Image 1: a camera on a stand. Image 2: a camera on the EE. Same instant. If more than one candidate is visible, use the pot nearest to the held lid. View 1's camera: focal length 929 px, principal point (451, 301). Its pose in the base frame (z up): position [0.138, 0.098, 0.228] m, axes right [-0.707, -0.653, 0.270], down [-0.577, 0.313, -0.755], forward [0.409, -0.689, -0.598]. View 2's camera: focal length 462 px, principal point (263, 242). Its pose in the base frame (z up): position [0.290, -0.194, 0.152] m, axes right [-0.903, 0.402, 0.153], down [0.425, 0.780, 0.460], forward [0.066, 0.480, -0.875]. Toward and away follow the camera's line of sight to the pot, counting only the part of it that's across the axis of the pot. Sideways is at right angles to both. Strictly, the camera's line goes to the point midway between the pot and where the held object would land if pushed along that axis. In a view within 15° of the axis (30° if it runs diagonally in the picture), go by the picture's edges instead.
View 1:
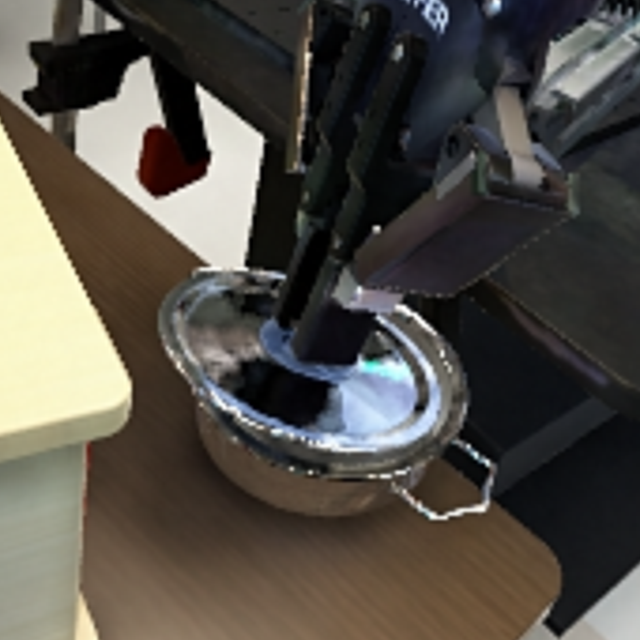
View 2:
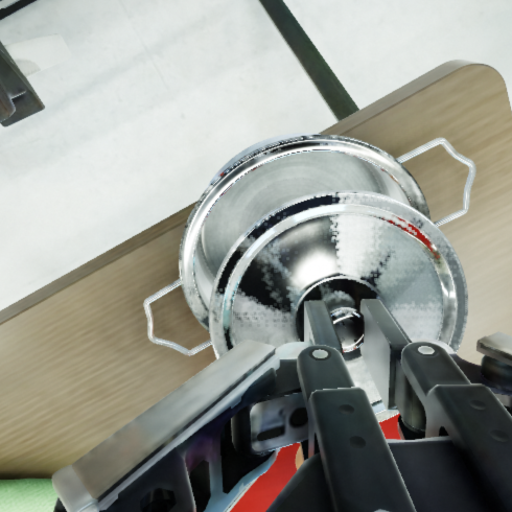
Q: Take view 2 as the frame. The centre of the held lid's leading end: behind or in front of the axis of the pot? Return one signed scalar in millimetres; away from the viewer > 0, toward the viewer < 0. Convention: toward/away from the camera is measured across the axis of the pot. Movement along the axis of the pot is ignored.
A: 17.6

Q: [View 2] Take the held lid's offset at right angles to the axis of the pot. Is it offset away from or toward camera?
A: Away

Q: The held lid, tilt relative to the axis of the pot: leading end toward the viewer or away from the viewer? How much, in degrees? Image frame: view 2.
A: away, 13.8°

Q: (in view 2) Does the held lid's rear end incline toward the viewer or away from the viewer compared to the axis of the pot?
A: toward

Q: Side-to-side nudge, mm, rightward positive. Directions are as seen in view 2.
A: -0.9 mm

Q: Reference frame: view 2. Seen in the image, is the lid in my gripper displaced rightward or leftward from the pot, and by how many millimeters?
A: Rightward, 0.9 mm

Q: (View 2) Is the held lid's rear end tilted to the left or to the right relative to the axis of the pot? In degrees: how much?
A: left, 0.8°
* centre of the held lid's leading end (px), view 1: (305, 356)
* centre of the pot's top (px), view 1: (333, 367)
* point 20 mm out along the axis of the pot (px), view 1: (344, 325)
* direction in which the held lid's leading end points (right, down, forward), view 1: [-0.41, 0.82, 0.41]
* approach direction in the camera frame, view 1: [-0.27, 0.75, 0.60]
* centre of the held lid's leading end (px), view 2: (338, 317)
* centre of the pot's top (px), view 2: (309, 263)
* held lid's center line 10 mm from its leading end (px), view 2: (343, 328)
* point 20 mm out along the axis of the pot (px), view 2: (323, 292)
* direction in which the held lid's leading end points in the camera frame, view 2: [-0.04, -0.27, 0.96]
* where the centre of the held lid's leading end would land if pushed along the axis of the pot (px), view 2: (327, 295)
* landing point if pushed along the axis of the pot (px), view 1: (297, 387)

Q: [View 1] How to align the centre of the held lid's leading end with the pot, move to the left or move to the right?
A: right

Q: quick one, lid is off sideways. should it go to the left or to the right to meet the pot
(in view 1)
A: to the right
